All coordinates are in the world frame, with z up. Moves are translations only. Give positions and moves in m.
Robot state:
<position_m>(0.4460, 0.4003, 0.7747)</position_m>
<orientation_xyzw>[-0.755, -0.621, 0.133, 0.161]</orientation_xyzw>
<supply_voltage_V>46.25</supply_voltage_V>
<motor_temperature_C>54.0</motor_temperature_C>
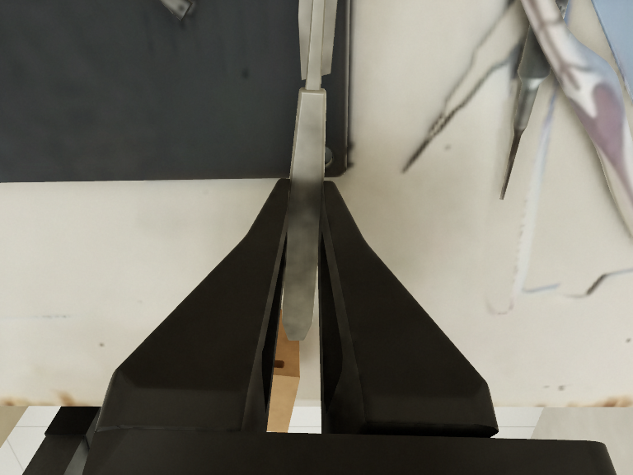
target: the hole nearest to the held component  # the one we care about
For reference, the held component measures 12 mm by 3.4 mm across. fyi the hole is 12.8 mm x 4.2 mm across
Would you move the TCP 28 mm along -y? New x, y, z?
(0.4460, 0.3723, 0.7747)
